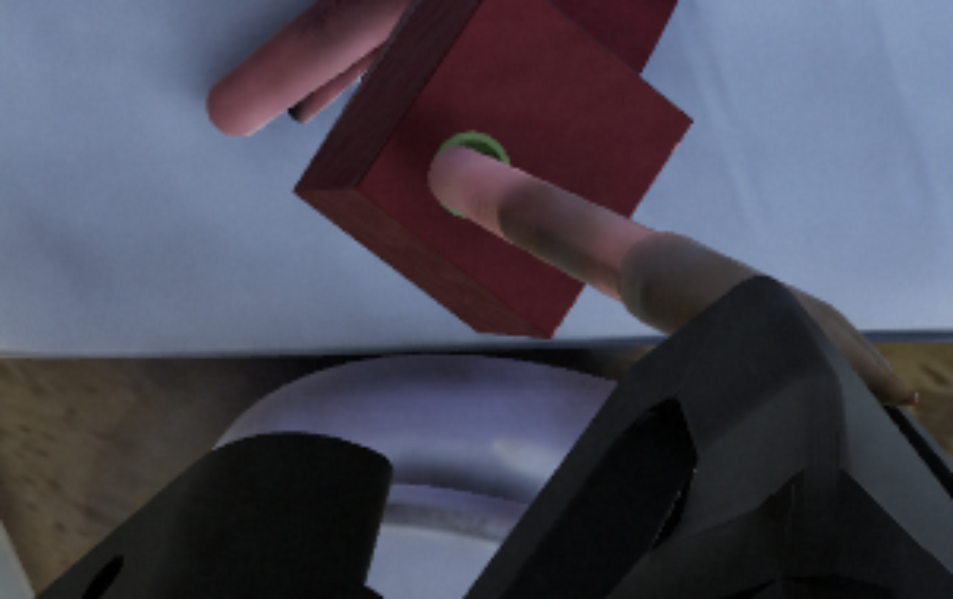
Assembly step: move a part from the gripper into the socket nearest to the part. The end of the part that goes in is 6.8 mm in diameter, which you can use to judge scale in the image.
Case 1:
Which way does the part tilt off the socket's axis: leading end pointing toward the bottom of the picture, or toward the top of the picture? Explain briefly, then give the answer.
Leading end at (455, 175)
50 mm back along its center line: (586, 240)
If it were straight, that would be at (652, 162)
The difference has a component of 73.7 px toward the bottom of the picture
At about 10.75 px/mm, that's 73.7 / 10.75 = 6.9 mm
Its rear end leans asin(6.9 / 50) = 8° that way, so its leading end points toward the top of the picture
Answer: up
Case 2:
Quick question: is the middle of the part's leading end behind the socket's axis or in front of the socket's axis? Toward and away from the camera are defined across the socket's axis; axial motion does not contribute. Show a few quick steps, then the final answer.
Leading end at (455, 175), socket at (471, 175)
Gap along the axis ≈ 3.0 mm
Pushed straight in, it lands at (445, 175)
Its miss has a component of 26.2 px toward the viewer
Scale that way ≈ 8.23 px/mm
Offset = 26.2 / 8.23 = 3.2 mm
Answer: in front
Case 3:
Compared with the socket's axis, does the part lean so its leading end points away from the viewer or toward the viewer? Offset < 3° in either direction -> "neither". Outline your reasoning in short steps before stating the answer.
Leading end at (455, 175)
50 mm back along its center line: (586, 240)
If it were straight, that would be at (652, 162)
The difference has a component of 66.4 px toward the viewer
At about 9.78 px/mm, that's 66.4 / 9.78 = 6.8 mm
Its rear end leans asin(6.8 / 50) = 8° that way, so its leading end points away from the viewer
Answer: away
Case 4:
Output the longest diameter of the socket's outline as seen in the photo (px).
73
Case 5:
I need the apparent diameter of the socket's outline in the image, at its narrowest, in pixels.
66
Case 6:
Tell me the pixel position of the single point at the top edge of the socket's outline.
(469, 138)
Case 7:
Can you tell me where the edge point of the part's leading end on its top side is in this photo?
(454, 144)
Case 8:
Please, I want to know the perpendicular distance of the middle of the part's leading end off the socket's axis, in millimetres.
3.2
